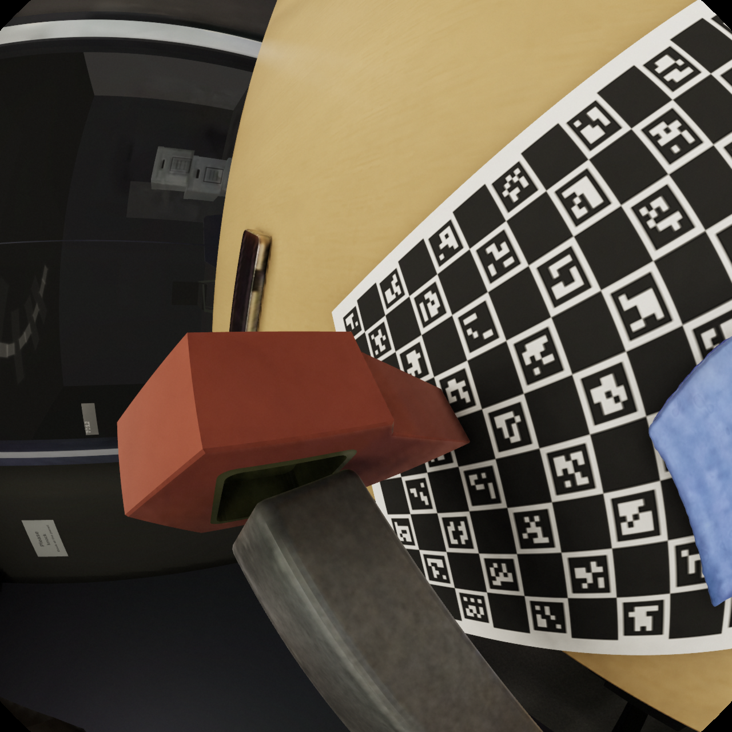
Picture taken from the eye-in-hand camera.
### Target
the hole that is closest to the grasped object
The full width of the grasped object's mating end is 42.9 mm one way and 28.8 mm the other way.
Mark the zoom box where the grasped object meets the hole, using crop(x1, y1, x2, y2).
crop(120, 302, 550, 732)
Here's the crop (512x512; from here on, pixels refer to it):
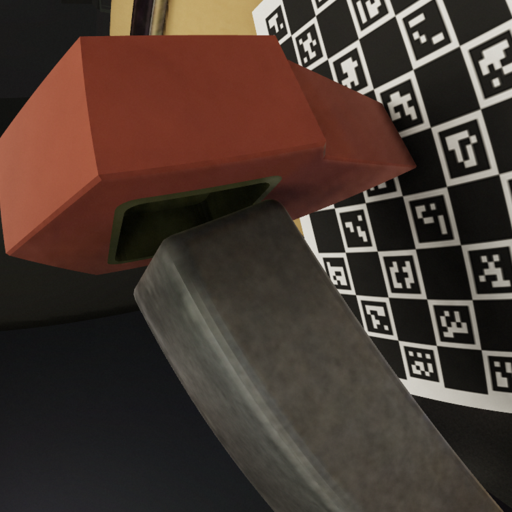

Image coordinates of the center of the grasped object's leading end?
(194, 247)

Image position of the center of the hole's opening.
(182, 229)

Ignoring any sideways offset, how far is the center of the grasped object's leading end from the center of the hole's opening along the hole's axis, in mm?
5 mm

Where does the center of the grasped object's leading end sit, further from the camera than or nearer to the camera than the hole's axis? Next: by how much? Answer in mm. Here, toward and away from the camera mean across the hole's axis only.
nearer, 1 mm

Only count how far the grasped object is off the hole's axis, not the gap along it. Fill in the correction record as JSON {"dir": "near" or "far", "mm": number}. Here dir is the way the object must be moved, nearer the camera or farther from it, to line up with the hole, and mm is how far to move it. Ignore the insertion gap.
{"dir": "far", "mm": 1}

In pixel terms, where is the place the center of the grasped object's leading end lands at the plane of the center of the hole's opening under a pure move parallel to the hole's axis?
(187, 226)

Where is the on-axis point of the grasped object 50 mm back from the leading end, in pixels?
(310, 430)

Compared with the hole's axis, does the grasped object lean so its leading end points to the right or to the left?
left

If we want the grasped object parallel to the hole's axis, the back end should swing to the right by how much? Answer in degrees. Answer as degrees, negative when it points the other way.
-9

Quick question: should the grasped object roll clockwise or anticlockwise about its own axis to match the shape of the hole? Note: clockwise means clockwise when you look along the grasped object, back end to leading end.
anticlockwise

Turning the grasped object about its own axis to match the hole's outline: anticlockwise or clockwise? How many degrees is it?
anticlockwise, 3°

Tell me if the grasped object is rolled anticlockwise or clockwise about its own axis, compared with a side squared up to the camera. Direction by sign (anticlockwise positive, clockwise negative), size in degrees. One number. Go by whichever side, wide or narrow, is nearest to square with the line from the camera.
-23
